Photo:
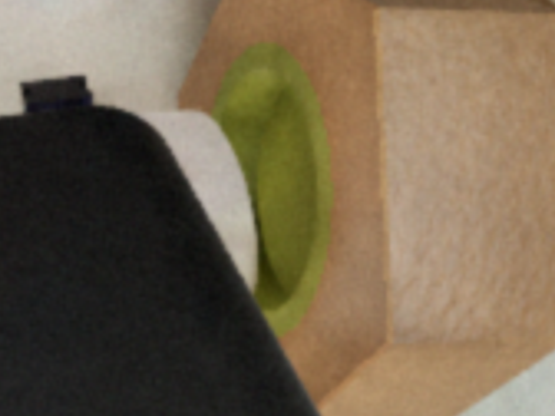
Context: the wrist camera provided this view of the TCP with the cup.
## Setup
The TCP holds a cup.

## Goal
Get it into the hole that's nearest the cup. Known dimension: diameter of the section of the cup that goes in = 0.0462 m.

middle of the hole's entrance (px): (258, 190)
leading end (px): (213, 213)
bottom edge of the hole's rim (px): (260, 311)
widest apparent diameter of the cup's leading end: 211 px
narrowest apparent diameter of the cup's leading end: 73 px
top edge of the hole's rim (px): (255, 69)
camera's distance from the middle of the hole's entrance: 20.6 cm
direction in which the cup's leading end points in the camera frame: [0.96, -0.19, 0.21]
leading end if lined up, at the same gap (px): (217, 191)
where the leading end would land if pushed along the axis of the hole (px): (254, 212)
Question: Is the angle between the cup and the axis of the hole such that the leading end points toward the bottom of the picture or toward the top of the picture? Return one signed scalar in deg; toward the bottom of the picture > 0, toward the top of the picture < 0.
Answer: -10
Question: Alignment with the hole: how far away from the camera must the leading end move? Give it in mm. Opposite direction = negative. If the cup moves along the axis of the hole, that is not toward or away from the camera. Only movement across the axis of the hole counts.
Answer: -2.3
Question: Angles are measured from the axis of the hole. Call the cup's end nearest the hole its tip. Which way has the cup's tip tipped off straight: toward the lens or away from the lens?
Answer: Toward the lens, by 2°.
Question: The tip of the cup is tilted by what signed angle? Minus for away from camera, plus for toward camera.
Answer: +2°
